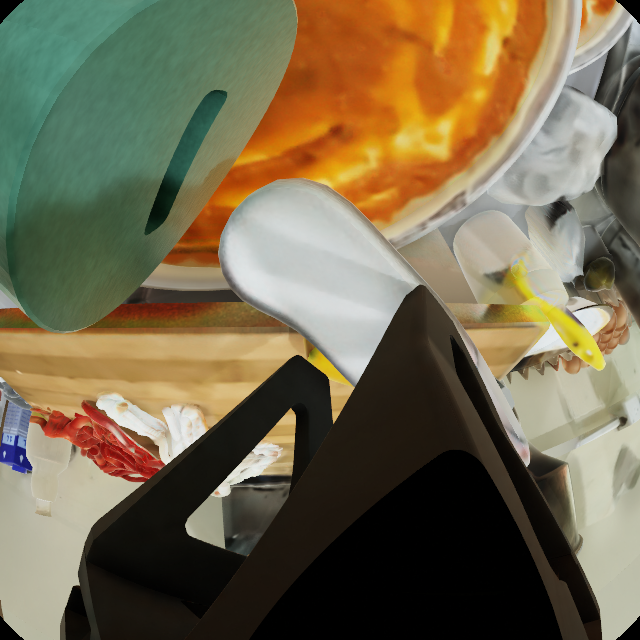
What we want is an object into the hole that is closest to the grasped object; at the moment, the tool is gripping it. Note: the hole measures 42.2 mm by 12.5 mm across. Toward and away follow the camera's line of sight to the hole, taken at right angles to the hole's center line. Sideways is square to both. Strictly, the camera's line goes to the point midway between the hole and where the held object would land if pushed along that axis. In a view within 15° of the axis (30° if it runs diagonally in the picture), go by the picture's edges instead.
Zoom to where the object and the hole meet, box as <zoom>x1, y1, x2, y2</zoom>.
<zoom>60, 30, 440, 410</zoom>
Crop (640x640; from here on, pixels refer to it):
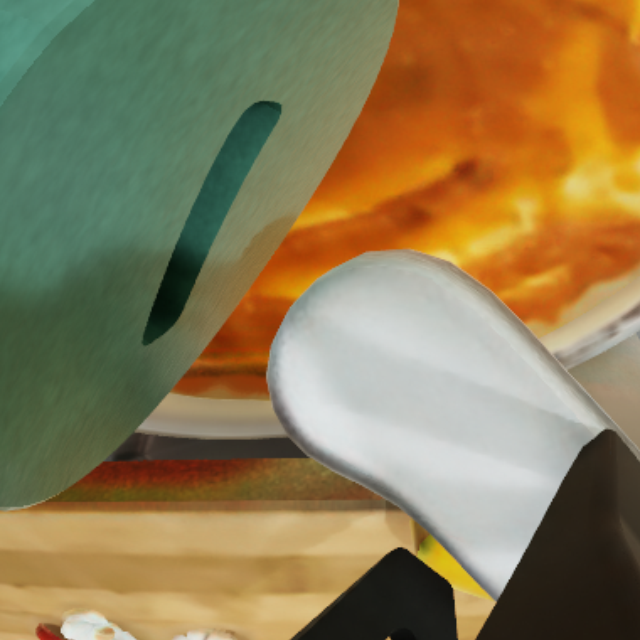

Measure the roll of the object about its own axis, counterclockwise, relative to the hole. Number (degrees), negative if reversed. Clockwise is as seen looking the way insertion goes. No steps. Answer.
10

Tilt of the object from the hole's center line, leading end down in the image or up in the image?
up

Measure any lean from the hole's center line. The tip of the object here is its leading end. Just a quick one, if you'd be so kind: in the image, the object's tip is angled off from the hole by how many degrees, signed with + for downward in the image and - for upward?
-12°

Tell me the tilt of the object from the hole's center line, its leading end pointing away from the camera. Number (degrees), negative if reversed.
-1

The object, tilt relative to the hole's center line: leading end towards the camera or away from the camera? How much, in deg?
towards, 1 degree
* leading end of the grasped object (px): (305, 292)
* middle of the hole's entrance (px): (202, 229)
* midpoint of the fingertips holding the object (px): (510, 522)
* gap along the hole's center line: 19 mm
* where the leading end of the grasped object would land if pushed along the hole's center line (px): (203, 226)
